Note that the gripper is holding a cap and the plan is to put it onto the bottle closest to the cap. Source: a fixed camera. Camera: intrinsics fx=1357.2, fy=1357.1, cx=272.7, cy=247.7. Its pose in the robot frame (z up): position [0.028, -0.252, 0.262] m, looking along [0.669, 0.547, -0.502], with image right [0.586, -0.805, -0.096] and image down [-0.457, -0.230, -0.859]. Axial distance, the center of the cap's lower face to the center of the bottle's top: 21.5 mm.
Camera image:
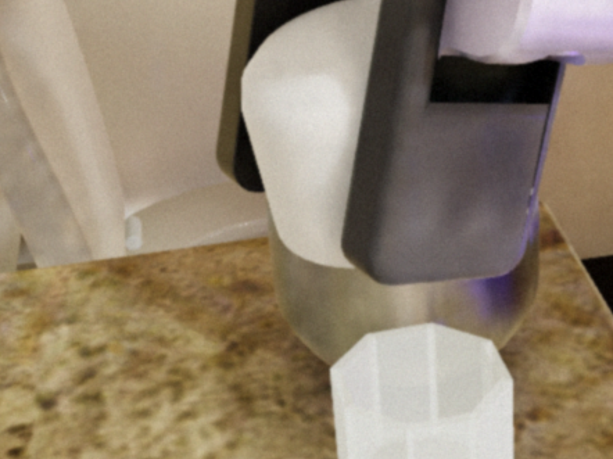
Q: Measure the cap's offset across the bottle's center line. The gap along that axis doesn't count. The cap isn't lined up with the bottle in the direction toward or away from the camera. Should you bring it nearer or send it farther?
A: Nearer
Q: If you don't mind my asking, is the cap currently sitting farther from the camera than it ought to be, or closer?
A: farther
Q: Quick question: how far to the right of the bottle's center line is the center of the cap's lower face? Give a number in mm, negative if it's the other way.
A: -2.8
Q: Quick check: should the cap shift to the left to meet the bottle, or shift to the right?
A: It should shift to the right.
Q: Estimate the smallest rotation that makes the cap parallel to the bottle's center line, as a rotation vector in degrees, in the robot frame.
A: [5, 8, 0]
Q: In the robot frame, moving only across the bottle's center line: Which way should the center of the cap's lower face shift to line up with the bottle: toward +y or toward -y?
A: -y
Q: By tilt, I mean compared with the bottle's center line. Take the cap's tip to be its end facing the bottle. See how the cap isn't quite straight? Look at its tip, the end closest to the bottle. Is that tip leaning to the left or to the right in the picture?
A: Right
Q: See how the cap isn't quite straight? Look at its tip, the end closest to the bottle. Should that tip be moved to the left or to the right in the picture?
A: Left
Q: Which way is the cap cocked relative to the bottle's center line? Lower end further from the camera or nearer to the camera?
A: further
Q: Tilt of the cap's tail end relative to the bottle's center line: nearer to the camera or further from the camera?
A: nearer
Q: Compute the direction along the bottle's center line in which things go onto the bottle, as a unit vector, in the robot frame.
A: [0.00, 0.00, -1.00]
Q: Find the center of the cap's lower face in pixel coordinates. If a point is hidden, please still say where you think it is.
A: [387, 200]
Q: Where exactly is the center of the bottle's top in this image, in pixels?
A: [419, 373]
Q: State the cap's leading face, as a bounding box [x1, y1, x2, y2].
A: [276, 138, 501, 269]
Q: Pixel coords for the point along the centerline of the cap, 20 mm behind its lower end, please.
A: [352, 58]
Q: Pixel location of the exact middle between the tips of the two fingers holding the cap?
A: [362, 221]
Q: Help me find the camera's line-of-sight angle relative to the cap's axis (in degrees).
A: 58°
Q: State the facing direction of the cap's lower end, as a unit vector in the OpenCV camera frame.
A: [0.25, 0.81, 0.54]
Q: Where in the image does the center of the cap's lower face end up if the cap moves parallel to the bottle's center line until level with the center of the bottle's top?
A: [396, 343]
